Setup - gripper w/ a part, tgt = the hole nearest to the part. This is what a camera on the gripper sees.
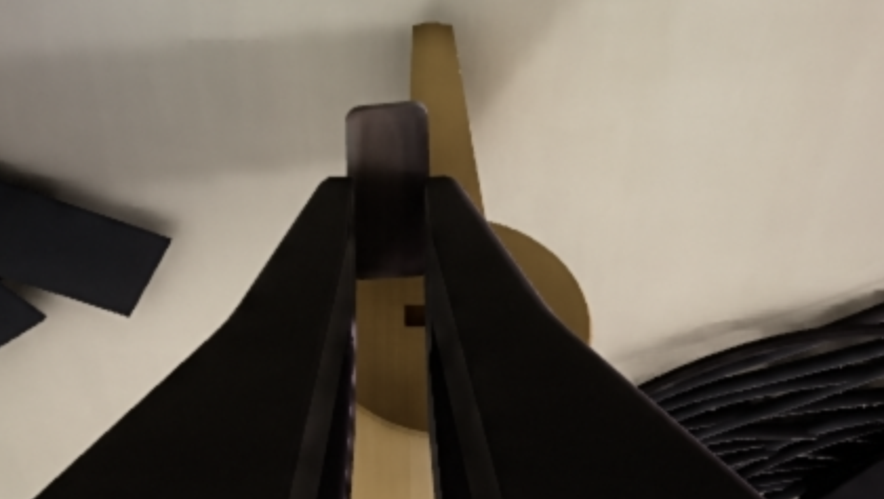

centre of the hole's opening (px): (451, 314)
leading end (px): (389, 275)
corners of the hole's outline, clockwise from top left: (404, 305), (497, 302), (499, 324), (404, 327)
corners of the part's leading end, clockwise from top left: (347, 273), (431, 269), (432, 276), (347, 280)
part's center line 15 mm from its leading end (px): (385, 150)
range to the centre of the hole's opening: 13.5 cm
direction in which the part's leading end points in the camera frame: [0.03, 0.93, 0.36]
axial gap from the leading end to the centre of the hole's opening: 0.0130 m
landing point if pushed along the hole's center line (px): (392, 350)
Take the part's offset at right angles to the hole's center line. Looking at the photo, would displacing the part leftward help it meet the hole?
No
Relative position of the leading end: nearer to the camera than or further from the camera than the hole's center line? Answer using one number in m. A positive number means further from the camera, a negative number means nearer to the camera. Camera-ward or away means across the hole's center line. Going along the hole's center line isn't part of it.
-0.0052
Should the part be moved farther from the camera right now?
Yes
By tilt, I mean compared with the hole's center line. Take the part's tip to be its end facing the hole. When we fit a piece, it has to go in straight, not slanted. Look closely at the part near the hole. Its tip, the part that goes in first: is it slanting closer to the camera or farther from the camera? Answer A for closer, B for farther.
A
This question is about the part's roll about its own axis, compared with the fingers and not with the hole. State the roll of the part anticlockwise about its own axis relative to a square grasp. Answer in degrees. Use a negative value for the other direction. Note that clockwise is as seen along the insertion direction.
2
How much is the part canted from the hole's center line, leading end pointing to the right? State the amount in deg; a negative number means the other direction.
1
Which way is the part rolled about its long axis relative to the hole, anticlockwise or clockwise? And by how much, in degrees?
2° anticlockwise
